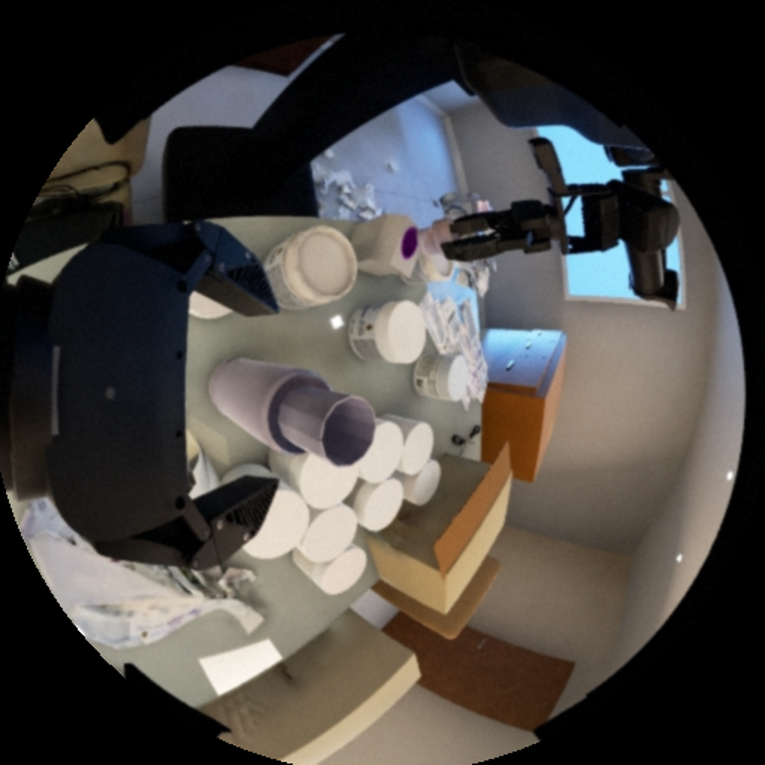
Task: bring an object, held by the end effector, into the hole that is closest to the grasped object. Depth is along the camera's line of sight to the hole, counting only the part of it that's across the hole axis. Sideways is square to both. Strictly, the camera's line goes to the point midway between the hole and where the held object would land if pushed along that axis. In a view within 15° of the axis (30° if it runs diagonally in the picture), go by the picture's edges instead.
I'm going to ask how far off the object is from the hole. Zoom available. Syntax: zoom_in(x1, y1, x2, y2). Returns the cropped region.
zoom_in(340, 170, 490, 320)
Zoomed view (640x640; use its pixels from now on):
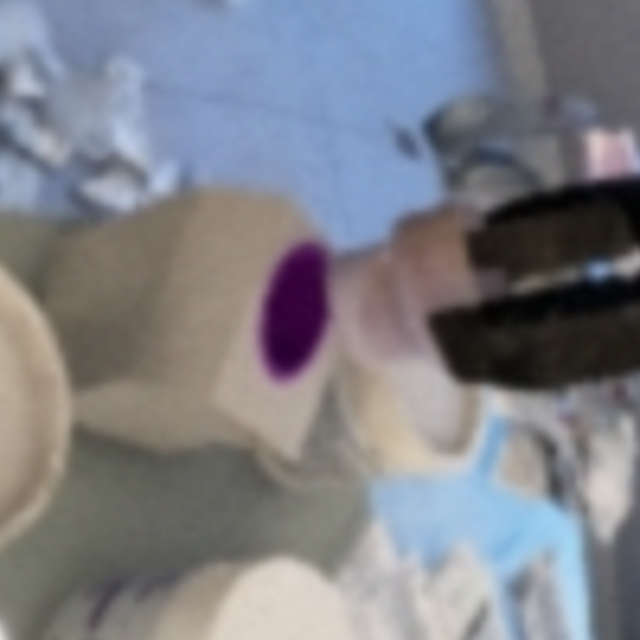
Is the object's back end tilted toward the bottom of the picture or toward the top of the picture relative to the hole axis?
Up
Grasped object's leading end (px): (348, 313)
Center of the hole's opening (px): (297, 312)
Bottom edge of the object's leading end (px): (361, 370)
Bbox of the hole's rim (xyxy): [265, 252, 327, 370]
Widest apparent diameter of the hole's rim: 120 px
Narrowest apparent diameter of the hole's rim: 57 px
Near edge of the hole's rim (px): (268, 305)
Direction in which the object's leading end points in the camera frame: [-0.85, 0.04, 0.52]
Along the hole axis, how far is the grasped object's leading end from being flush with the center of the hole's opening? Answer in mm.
Unclear at this size: roughly 3 to 50 mm. A closer look would settle it.
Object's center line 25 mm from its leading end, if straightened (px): (409, 329)
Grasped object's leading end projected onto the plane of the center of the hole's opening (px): (304, 303)
